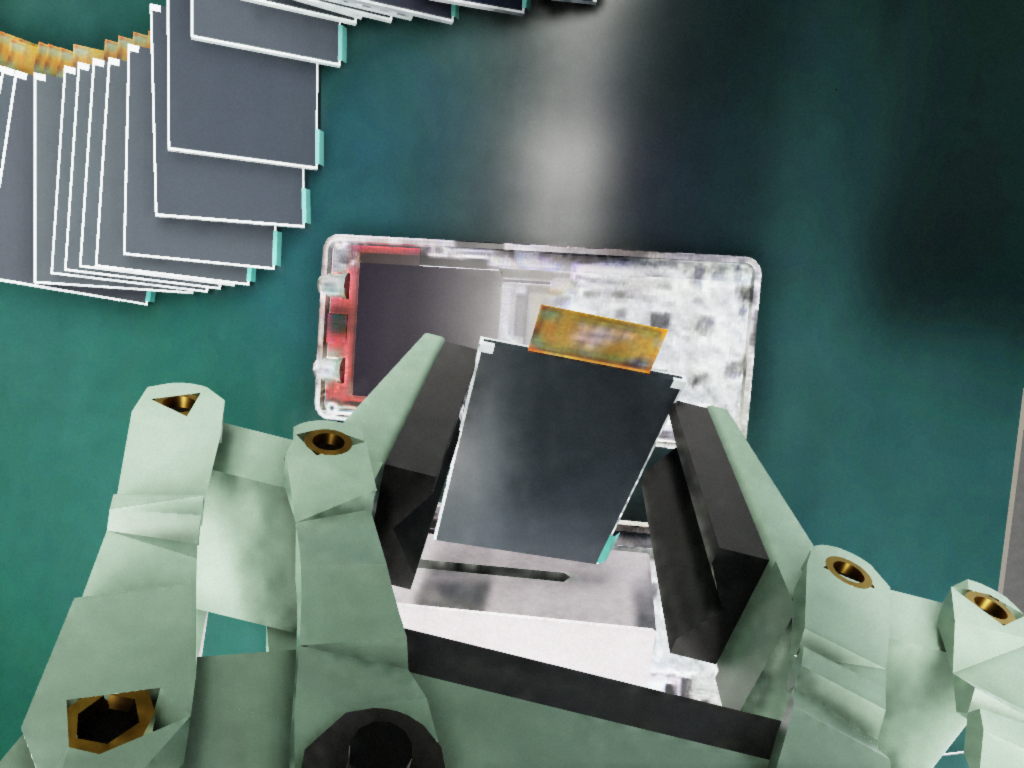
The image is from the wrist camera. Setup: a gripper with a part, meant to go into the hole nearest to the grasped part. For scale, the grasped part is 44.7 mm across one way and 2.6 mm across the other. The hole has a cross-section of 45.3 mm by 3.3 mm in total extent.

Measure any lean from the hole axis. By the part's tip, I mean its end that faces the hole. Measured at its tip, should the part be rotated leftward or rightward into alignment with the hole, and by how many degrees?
Rightward, 11°

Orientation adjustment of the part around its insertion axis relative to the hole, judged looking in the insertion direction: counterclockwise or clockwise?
clockwise

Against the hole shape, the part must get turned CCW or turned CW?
CW

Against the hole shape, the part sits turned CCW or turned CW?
CCW

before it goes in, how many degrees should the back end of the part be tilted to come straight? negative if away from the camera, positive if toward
-9°

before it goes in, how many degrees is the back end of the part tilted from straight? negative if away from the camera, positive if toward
+9°

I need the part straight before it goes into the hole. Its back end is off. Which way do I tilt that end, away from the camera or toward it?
Away from the camera.

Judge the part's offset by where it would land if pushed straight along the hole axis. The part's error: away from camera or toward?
Toward the camera.

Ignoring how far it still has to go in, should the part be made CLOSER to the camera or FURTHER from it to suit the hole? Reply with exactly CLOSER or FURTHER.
FURTHER

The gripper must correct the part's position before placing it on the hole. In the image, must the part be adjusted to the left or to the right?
To the left

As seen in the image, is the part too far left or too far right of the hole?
Too far right

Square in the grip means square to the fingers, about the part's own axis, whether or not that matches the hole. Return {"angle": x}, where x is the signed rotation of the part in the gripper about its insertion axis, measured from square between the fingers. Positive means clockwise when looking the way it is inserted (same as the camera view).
{"angle": -7}
